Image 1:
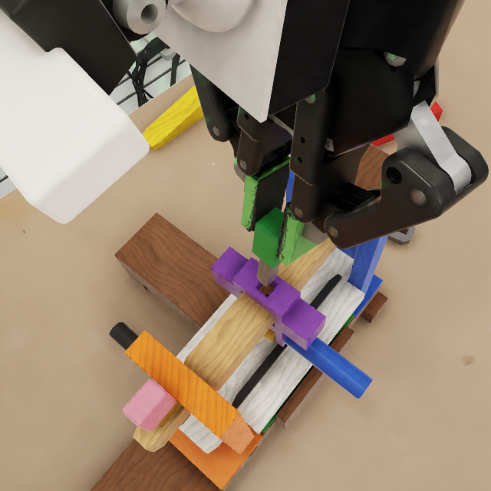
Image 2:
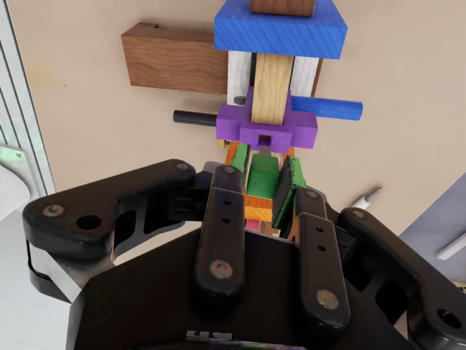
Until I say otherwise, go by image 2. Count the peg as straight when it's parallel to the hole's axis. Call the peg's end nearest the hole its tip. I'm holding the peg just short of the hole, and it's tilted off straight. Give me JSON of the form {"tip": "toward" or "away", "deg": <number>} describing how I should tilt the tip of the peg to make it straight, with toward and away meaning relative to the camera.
{"tip": "toward", "deg": 14}
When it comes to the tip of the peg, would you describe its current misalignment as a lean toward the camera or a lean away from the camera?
Away
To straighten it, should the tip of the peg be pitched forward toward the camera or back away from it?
The tip should be pitched forward toward the camera.
